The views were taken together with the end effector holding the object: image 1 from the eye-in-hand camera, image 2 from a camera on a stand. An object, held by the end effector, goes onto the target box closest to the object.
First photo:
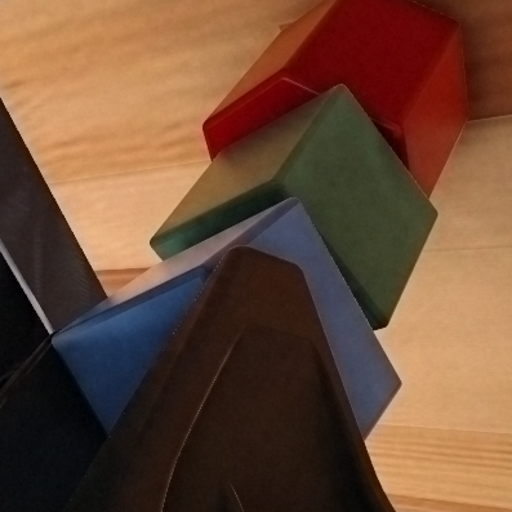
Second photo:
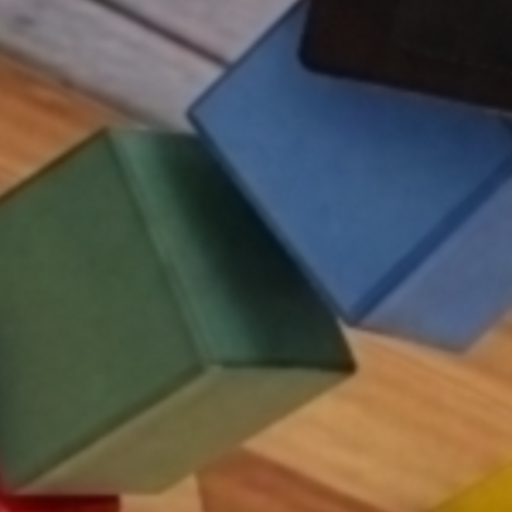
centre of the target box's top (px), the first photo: (260,284)
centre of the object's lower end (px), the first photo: (271,321)
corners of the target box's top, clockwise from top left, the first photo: (143,243), (274,179), (391,330), (249,369)
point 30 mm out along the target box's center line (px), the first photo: (173,423)
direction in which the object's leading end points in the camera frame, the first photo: [0.54, -0.35, 0.76]
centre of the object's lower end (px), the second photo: (322,237)
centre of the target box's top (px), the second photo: (237,247)
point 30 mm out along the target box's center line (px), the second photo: (455,108)
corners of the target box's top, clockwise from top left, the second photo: (105,118), (263,134), (366,372), (210,367)
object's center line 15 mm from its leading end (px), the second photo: (423,140)
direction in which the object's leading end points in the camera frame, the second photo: [-0.68, 0.67, 0.29]
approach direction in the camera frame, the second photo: [-0.72, 0.48, 0.50]
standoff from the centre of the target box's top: 7 mm
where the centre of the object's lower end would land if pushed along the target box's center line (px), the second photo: (269,270)
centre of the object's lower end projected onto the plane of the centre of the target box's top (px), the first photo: (290,289)

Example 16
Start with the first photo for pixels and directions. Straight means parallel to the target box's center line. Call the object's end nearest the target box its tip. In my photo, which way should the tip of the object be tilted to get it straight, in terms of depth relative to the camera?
Toward the camera

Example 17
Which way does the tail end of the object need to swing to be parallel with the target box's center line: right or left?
right

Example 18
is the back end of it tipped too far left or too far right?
left

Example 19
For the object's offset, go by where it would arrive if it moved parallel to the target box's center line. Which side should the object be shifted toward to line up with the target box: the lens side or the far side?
the far side

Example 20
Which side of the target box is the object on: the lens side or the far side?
the lens side
